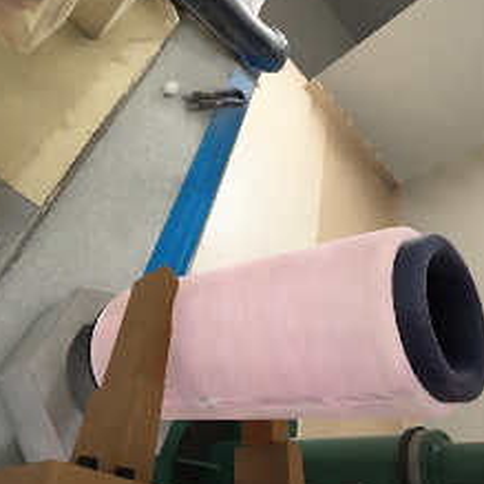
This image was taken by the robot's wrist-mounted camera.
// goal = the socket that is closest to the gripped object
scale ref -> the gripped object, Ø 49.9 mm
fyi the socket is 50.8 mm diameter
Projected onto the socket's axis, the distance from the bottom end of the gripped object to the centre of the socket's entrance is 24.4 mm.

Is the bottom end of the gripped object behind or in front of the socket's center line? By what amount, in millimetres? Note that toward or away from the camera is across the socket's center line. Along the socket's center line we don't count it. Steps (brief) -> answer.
Leading end at (141, 351), socket at (120, 369)
Gap along the axis ≈ 24.4 mm
Pushed straight in, it lands at (110, 361)
Its miss has a component of 7.8 px toward the viewer
Scale that way ≈ 2.0 px/mm
Offset = 7.8 / 2.0 = 3.9 mm
Answer: in front, 3.9 mm
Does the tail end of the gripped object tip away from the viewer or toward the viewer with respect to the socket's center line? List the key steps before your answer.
Leading end at (141, 351)
50 mm back along its center line: (227, 341)
If it were straight, that would be at (230, 322)
The difference has a component of 7.4 px toward the viewer
At about 2.18 px/mm, that's 7.4 / 2.18 = 3.4 mm
Its tail end leans asin(3.4 / 50) = 4° that way, so its leading end points away from the viewer
Answer: toward
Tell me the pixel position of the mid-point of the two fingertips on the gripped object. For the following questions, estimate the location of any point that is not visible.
(214, 316)
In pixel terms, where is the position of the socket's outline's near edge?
(67, 386)
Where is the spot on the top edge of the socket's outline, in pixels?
(105, 314)
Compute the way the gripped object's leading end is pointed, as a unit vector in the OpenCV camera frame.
[-0.63, 0.21, 0.74]
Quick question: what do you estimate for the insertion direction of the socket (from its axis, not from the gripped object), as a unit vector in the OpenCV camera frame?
[-0.65, 0.32, 0.68]
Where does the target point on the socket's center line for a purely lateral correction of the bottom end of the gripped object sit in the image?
(152, 360)
